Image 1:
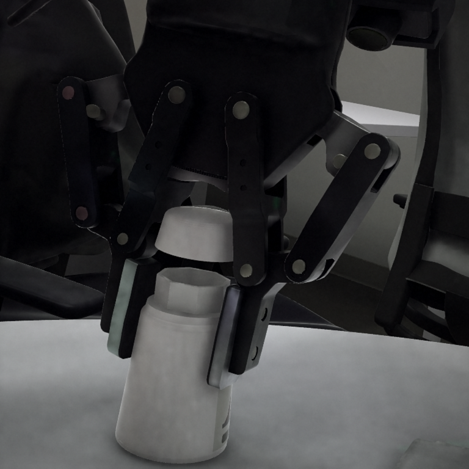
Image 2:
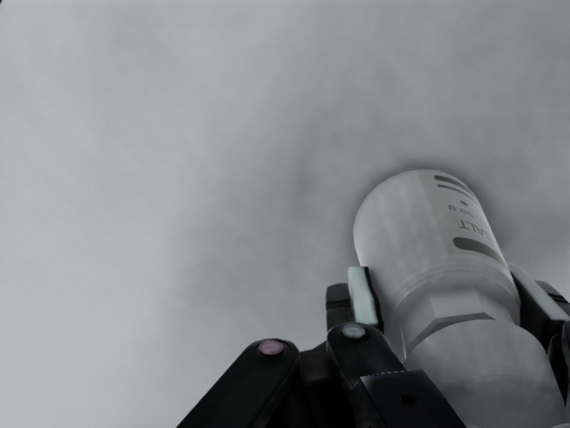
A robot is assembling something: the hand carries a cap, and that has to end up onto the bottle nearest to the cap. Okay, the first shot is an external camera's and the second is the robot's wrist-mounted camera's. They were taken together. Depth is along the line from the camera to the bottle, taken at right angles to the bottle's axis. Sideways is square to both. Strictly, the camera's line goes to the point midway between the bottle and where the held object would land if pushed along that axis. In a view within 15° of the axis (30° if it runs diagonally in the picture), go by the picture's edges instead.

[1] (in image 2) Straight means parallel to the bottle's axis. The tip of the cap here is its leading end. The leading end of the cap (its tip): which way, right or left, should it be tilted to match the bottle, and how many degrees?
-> Right, 2°

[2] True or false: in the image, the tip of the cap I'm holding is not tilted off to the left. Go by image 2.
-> False

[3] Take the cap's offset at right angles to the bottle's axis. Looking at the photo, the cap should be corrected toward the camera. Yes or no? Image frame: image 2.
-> No
